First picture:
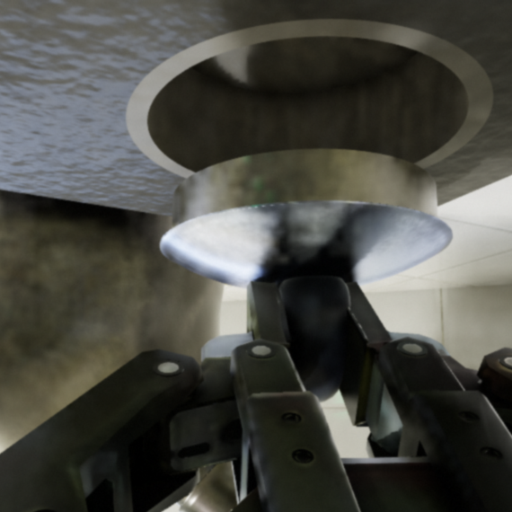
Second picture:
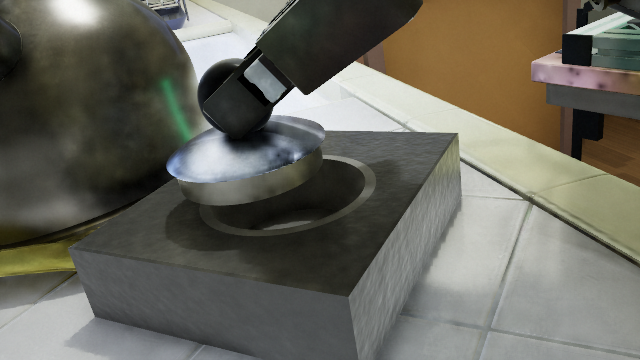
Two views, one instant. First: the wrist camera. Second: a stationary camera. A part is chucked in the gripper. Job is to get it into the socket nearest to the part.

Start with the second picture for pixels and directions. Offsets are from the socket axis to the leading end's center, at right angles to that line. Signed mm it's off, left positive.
14.5 mm
